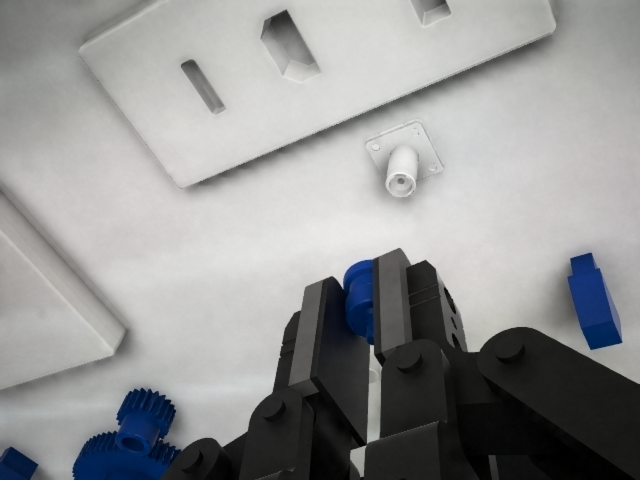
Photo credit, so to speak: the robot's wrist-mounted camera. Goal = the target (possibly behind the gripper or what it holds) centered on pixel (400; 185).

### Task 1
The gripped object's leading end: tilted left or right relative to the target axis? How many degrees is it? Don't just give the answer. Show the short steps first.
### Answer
Leading end at [370, 279]
10 mm back along its center line: [372, 306]
If it were straight, that would be at [366, 306]
The difference has a component of 5.8 px right
At about 4.12 px/mm, that's 5.8 / 4.12 = 1.4 mm
Its rear end leans asin(1.4 / 10) = 8° that way, so its leading end points left
Final answer: left, 8°

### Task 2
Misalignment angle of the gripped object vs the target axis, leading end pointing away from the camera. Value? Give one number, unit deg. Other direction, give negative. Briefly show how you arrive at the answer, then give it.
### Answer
Leading end at [370, 279]
10 mm back along its center line: [372, 306]
If it were straight, that would be at [366, 306]
The difference has a component of 0.7 px toward the camera
At about 2.99 px/mm, that's 0.7 / 2.99 = 0.2 mm
Its rear end leans asin(0.2 / 10) = 1° that way, so its leading end points away from the camera
Final answer: 1

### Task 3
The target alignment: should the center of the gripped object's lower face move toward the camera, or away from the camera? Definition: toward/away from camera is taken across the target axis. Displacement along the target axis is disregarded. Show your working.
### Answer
Leading end at [370, 279], target at [400, 185]
Gap along the axis ≈ 26.0 mm
Pushed straight on, it lands at [380, 220]
Its miss has a component of 37.0 px away from the camera
Scale that way ≈ 2.95 px/mm
Offset = 37.0 / 2.95 = 12.5 mm
Final answer: toward
